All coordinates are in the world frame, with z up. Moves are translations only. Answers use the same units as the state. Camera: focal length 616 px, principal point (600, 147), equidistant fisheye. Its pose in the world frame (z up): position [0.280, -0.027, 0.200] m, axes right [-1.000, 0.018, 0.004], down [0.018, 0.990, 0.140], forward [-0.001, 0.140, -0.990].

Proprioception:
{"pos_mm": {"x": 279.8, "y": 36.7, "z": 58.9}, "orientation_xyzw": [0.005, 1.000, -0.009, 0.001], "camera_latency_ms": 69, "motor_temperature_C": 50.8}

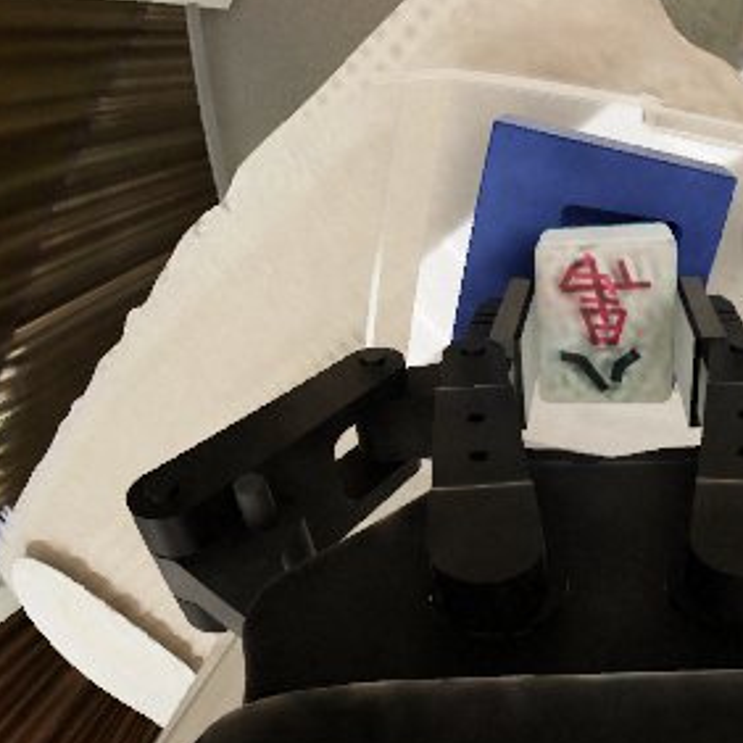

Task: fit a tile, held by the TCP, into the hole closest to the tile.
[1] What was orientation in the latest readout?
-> [0.005, 1.000, -0.009, 0.001]
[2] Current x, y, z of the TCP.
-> {"x": 279.8, "y": 36.7, "z": 58.9}
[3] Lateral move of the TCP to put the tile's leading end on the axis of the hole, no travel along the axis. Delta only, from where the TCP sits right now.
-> {"x": -0.4, "y": 0.0, "z": 0.0}
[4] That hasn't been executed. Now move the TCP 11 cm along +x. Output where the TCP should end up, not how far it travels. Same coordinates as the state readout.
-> {"x": 389.8, "y": 36.7, "z": 58.9}
